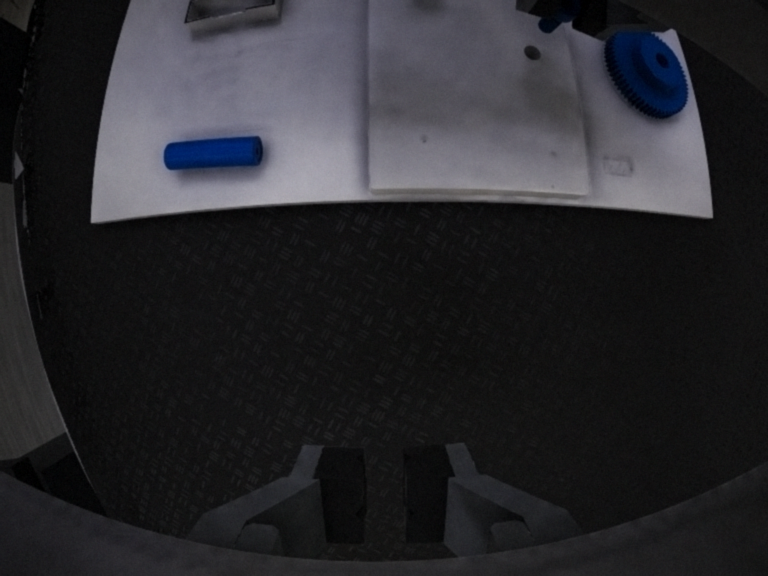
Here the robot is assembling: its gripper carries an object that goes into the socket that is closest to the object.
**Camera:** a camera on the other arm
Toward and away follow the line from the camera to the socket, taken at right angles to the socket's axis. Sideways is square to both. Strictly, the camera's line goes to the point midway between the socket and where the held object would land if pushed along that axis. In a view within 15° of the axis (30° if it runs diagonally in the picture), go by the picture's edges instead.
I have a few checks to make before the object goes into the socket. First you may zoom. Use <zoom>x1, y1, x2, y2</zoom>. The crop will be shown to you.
<zoom>510, 0, 610, 100</zoom>
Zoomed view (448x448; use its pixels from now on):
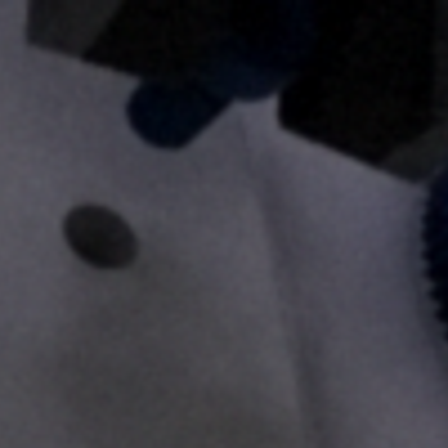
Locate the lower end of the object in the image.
(161, 117)
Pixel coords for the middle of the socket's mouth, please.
(101, 236)
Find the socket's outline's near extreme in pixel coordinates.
(85, 259)
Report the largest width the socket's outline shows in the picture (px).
80 px
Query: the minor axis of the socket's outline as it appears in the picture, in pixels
56 px
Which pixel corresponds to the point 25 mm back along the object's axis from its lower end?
(247, 27)
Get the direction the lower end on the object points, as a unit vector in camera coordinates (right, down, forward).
[0.06, -0.29, 0.96]
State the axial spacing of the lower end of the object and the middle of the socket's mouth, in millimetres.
16.5 mm
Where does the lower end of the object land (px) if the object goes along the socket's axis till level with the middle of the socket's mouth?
(109, 192)
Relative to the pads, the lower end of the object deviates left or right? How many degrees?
0°
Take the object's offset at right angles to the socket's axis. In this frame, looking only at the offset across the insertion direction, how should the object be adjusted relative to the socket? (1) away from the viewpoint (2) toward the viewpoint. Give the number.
2
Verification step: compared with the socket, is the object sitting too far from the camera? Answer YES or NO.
YES
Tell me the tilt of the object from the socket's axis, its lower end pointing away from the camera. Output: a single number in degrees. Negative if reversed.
13
